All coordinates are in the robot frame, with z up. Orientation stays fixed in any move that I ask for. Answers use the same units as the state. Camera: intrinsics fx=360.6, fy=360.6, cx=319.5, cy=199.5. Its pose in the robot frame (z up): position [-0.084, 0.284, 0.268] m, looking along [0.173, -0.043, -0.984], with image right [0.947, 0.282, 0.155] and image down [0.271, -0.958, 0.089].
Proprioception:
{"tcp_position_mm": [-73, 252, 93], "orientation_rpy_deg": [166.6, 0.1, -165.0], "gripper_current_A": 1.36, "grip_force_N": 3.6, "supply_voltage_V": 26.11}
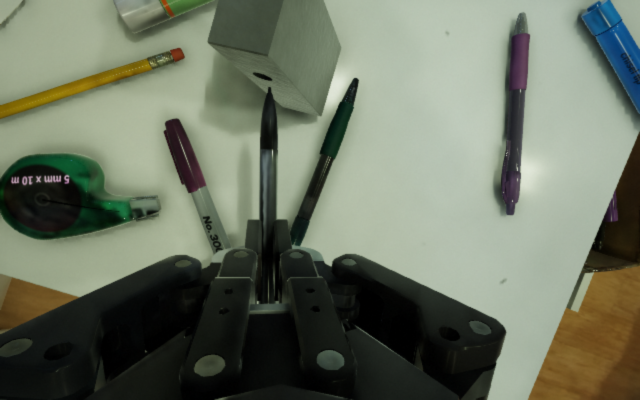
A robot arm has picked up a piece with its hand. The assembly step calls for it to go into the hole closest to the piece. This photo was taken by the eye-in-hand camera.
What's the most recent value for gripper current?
1.36 A

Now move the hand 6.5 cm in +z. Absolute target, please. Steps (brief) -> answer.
Now at [-73, 252, 93]
Move by [0, 0, 65]
x: -73 + 0 = -73
y: 252 + 0 = 252
z: 93 + 65 = 158
Answer: [-73, 252, 158]
